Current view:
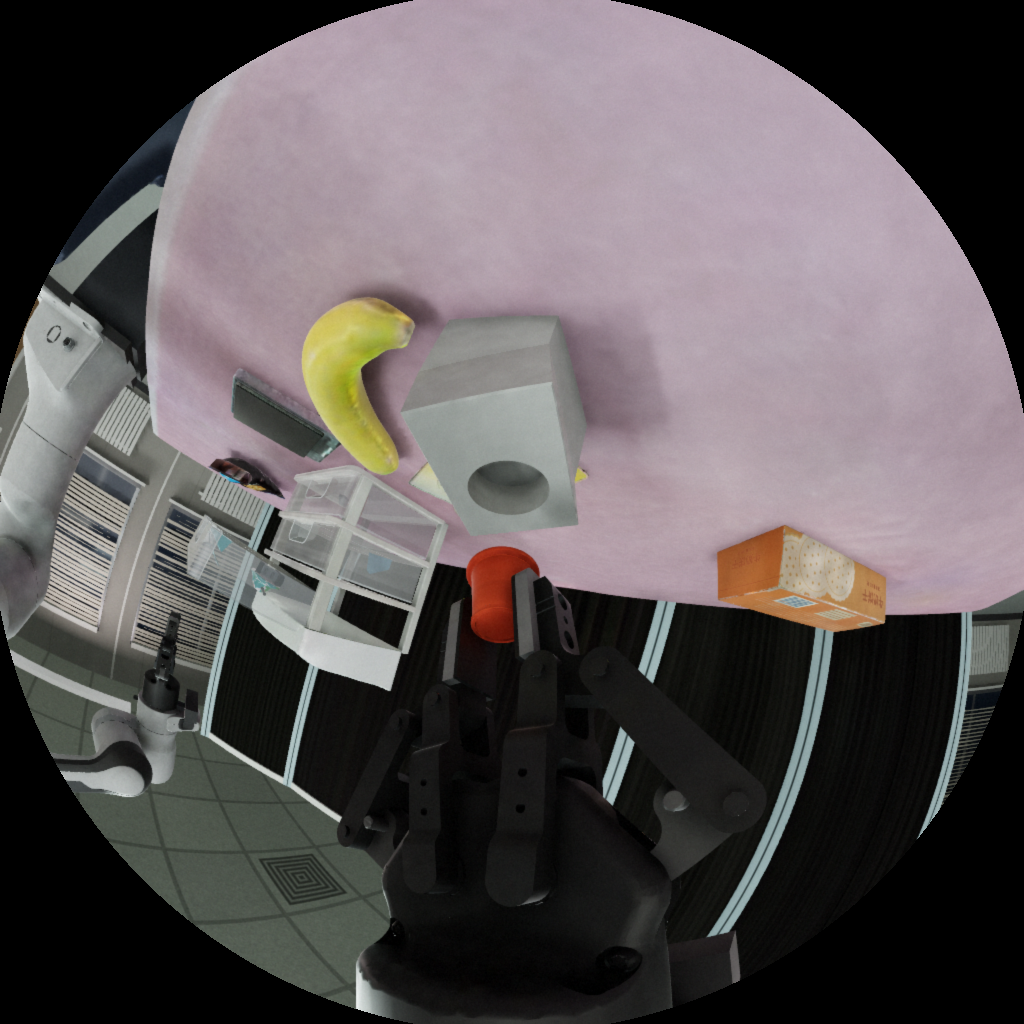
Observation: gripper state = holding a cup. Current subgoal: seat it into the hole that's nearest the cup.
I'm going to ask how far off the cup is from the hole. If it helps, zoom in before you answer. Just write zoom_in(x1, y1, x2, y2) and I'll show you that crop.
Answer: zoom_in(390, 440, 650, 700)
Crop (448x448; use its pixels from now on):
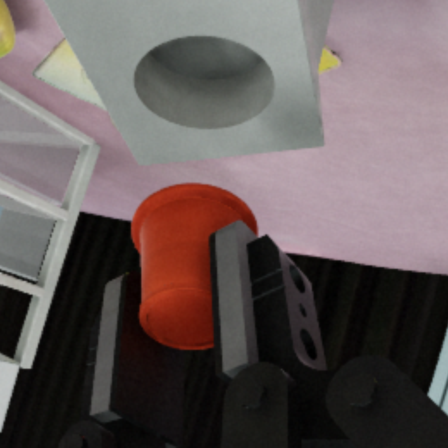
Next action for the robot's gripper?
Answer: Tilt the cup's back end 19.0° away from the viewer, pivoting on its leading end. Shift the cup 21.8 mm toward the viewer. Then guide it straight in.
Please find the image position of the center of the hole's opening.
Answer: (204, 86)
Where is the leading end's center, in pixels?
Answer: (194, 230)
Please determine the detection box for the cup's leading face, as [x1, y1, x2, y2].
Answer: [132, 181, 257, 272]
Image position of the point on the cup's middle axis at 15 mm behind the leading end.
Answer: (191, 275)
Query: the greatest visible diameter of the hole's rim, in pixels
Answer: 141
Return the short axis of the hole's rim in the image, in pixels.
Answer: 92
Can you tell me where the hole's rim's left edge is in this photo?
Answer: (133, 81)
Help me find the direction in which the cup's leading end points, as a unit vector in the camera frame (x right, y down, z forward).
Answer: [0.02, -0.56, 0.83]
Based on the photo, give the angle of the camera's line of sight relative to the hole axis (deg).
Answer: 49.3
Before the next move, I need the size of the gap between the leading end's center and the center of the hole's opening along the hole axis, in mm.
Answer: 27.8
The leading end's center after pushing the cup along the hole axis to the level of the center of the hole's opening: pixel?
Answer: (200, 138)
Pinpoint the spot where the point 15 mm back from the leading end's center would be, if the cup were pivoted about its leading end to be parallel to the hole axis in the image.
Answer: (191, 286)
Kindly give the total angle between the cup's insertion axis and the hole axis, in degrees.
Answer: 19.0
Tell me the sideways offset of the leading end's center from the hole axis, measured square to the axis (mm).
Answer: 21.8
